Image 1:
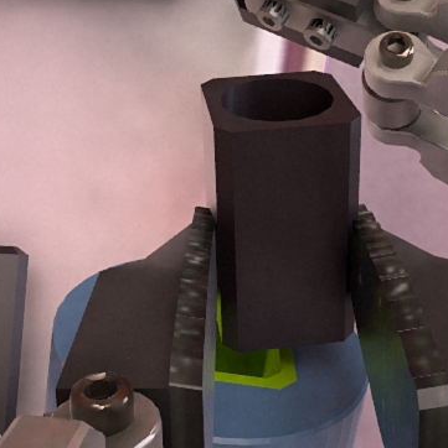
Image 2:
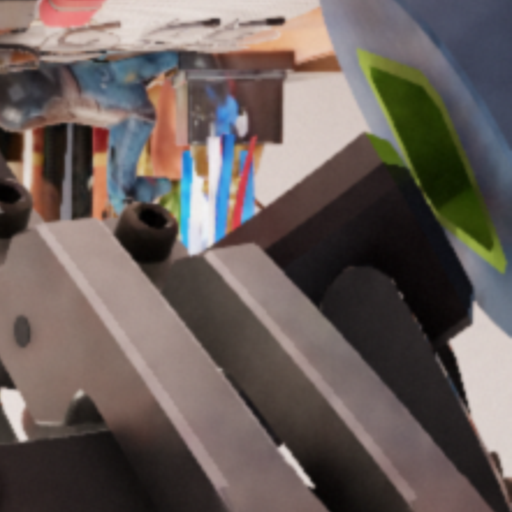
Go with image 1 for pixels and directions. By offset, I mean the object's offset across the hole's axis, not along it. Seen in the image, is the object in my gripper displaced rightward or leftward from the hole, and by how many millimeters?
Rightward, 10 mm

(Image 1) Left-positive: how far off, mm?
-10 mm

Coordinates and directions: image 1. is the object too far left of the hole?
no

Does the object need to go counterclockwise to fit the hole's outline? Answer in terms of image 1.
No

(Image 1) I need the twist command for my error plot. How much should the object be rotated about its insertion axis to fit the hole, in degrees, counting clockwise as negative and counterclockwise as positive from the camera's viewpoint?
-8°

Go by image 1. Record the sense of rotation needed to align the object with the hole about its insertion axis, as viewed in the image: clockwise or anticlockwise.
clockwise

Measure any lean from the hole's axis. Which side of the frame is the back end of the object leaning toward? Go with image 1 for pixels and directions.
Left

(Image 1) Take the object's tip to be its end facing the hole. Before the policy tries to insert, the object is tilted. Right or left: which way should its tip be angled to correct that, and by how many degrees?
Left, 9 degrees

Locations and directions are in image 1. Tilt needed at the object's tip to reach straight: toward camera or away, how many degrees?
Toward, 8°

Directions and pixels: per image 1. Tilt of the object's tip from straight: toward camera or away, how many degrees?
Away, 8°

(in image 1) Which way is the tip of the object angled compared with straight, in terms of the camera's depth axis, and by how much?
Away from the camera, 8°

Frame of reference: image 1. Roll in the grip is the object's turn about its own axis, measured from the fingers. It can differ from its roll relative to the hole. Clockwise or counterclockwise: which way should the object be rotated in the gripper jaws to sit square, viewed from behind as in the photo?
Clockwise

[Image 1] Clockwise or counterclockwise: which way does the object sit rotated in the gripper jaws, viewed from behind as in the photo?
Counterclockwise
